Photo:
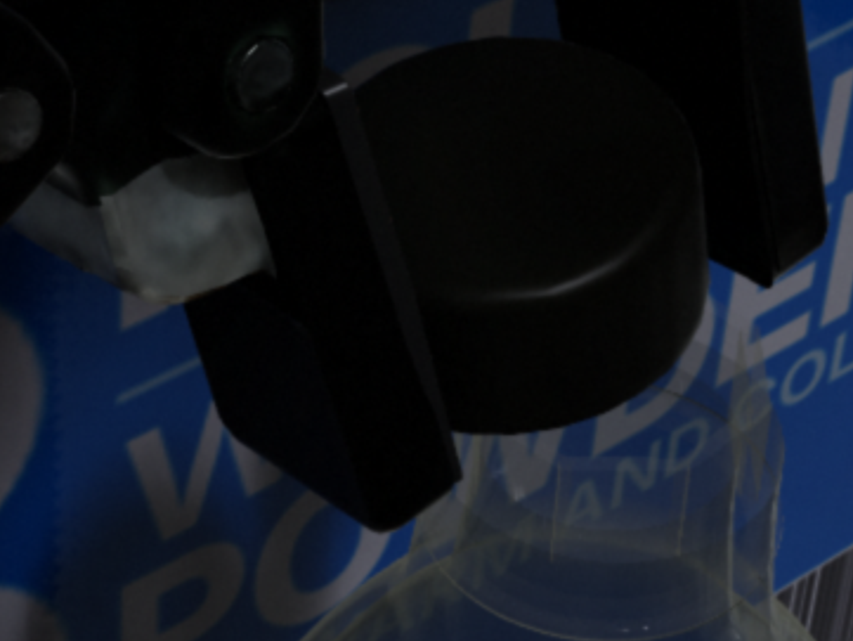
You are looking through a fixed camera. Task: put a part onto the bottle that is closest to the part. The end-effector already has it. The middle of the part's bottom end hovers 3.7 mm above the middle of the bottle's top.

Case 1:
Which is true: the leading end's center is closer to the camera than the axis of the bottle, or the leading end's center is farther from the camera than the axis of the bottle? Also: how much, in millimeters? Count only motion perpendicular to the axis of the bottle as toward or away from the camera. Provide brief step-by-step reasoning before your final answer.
Leading end at [510, 290], bottle at [612, 364]
Gap along the axis ≈ 3.7 mm
Pushed straight on, it lands at [506, 327]
Its miss has a component of 25.8 px farther from the camera
Scale that way ≈ 8.7 px/mm
Offset = 25.8 / 8.7 = 3.0 mm
Final answer: 3.0 mm farther
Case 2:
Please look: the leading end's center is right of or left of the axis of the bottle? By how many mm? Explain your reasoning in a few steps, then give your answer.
Leading end at [510, 290], bottle at [612, 364]
Gap along the axis ≈ 3.7 mm
Pushed straight on, it lands at [506, 327]
Its miss has a component of 109.5 px left
Scale that way ≈ 13.25 px/mm
Offset = 109.5 / 13.25 = 8.3 mm
Final answer: 8.3 mm left
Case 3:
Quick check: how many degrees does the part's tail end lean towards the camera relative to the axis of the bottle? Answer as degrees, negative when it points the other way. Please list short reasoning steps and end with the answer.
If it were straight, the part would be seen about 50° from end-on
It's seen about 45° from end-on
Its tail end leans 50 - 45 = 5° closer to the camera, so its leading end points farther from the camera
Final answer: 5
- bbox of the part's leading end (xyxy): [311, 153, 709, 437]
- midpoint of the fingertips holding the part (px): [530, 356]
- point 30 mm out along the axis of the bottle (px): [652, 39]
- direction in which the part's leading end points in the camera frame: [0.07, 0.65, 0.76]
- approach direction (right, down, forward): [-0.07, 0.71, 0.70]
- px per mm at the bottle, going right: 13.3
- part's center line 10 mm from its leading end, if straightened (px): [519, 185]
